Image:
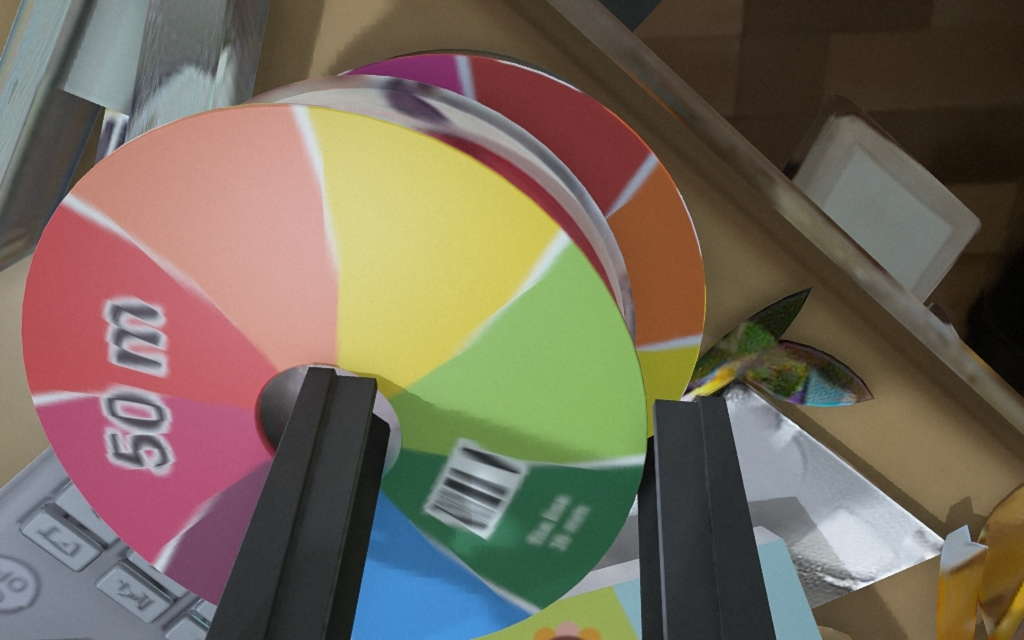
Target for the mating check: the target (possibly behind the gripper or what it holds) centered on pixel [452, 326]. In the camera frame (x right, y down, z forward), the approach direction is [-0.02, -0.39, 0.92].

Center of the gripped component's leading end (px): (384, 335)
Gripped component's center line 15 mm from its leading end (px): (366, 366)
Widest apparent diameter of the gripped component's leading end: 506 px
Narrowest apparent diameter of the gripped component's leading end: 432 px
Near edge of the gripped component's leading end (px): (436, 85)
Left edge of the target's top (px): (190, 264)
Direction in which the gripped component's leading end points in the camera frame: [0.10, -0.43, 0.90]
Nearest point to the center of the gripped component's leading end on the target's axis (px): (449, 342)
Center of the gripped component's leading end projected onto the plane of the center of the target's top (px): (390, 319)

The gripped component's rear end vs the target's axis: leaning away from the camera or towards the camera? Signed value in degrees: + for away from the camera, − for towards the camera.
5

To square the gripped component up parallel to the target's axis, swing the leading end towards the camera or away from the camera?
Away

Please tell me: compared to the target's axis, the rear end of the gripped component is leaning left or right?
Left

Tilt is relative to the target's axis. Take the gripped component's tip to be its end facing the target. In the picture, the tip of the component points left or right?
right
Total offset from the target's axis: 15.7 mm
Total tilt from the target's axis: 8 degrees
